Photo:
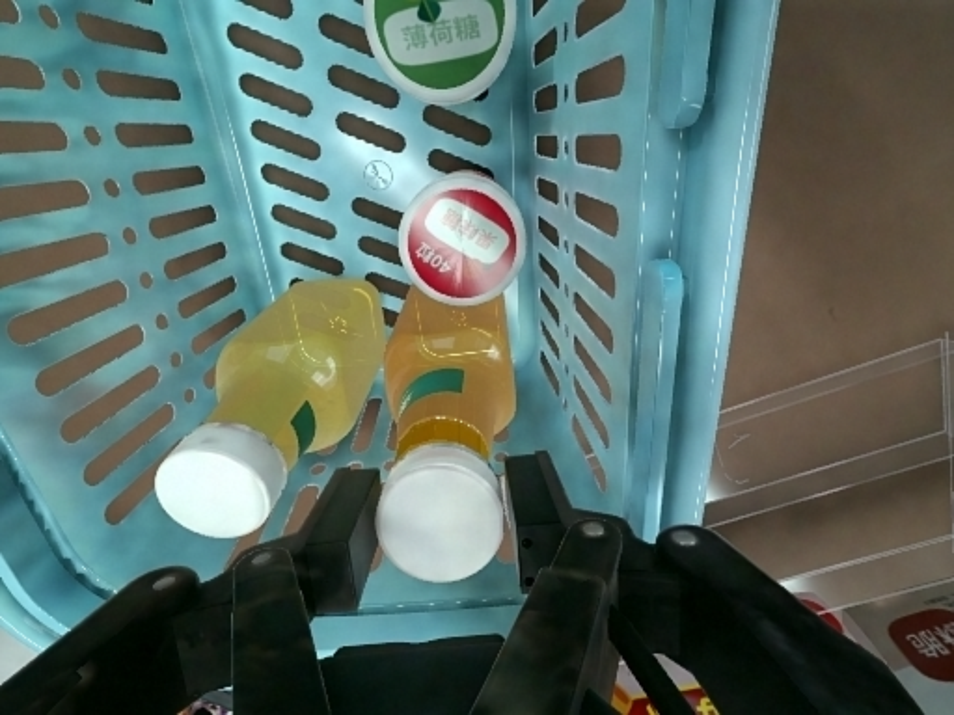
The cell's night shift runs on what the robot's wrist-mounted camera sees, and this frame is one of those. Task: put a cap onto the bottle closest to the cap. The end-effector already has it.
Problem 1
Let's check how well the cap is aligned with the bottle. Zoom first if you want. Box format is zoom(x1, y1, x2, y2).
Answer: zoom(350, 390, 540, 580)
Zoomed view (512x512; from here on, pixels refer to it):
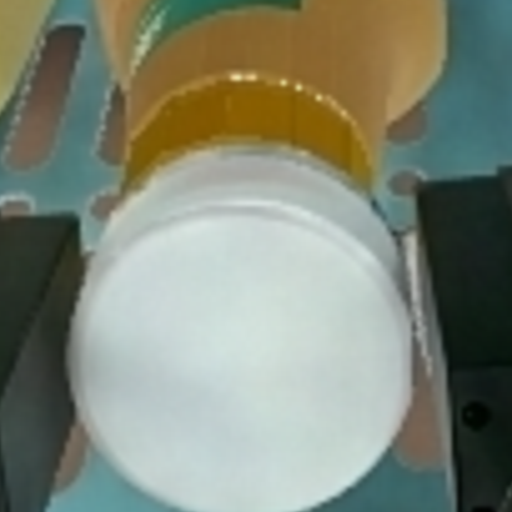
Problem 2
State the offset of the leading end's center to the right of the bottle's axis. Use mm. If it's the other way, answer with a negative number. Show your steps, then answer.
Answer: Leading end at [249, 295], bottle at [242, 244]
Gap along the axis ≈ 7.4 mm
Pushed straight on, it lands at [253, 256]
Its miss has a component of 12.6 px to the right
Scale that way ≈ 7.96 px/mm
Offset = 12.6 / 7.96 = 1.6 mm
Answer: 1.6
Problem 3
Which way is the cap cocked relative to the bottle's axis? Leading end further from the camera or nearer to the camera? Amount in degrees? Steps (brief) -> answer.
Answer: If it were straight, the cap would be seen about 41° from end-on
It's seen about 26° from end-on
Its rear end leans 41 - 26 = 15° nearer to the camera, so its leading end points further from the camera
Answer: 15° further
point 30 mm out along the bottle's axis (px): [220, 429]
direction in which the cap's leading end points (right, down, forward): [-0.02, -0.17, 0.98]
